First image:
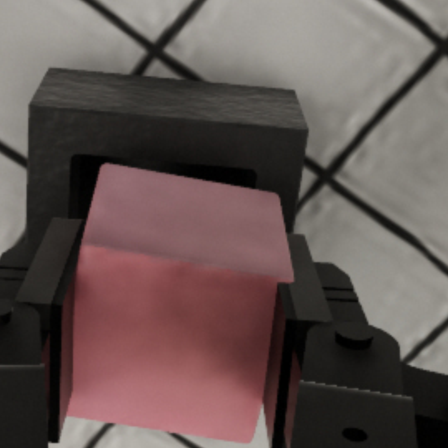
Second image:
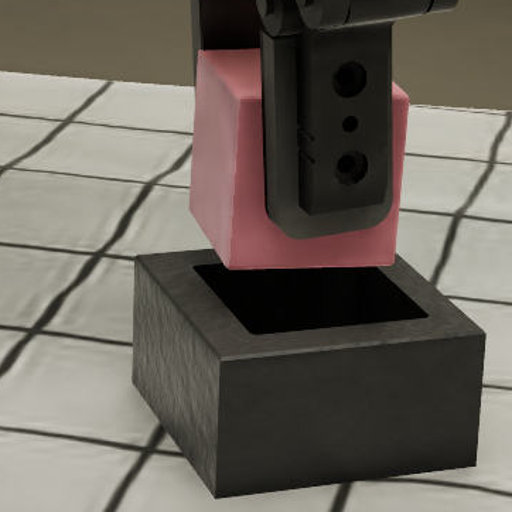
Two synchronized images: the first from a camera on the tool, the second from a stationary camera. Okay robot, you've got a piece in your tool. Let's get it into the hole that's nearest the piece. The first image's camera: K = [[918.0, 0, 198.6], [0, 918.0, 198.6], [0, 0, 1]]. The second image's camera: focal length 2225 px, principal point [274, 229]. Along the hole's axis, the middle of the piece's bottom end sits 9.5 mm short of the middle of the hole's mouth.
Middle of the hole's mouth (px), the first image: [157, 243]
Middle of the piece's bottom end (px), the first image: [175, 252]
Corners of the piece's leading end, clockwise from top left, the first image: [101, 160], [280, 191], [243, 337], [77, 309]
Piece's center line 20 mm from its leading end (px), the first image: [172, 308]
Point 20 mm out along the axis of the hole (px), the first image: [153, 292]
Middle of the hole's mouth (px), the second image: [308, 291]
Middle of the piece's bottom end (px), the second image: [288, 238]
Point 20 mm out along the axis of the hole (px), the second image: [313, 190]
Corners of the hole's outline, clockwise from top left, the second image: [190, 265], [359, 250], [431, 317], [251, 335]
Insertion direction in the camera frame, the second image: [-0.04, 0.94, 0.34]
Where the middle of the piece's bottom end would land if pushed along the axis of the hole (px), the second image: [286, 285]
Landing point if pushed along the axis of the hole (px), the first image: [176, 231]
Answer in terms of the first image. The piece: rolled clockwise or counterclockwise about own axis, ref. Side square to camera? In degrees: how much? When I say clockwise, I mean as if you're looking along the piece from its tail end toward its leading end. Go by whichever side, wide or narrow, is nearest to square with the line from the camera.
Clockwise, 8°
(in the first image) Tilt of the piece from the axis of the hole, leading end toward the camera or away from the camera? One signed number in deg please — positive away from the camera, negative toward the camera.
-2
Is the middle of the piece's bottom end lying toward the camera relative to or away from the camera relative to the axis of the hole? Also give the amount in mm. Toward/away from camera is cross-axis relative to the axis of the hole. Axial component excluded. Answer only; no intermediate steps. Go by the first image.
Toward, 2.9 mm
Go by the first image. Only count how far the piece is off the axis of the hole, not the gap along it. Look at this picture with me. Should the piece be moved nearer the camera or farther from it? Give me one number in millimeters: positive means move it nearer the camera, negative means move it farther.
-2.9 mm
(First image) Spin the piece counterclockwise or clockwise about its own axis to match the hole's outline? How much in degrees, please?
Counterclockwise, 5°
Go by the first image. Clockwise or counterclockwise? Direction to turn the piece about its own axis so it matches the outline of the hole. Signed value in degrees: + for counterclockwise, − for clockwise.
5
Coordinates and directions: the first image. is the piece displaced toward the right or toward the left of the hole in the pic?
toward the right
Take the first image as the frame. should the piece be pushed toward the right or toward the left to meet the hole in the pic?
toward the left
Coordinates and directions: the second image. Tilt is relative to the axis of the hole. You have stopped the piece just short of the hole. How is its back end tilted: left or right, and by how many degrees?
Right, 2°
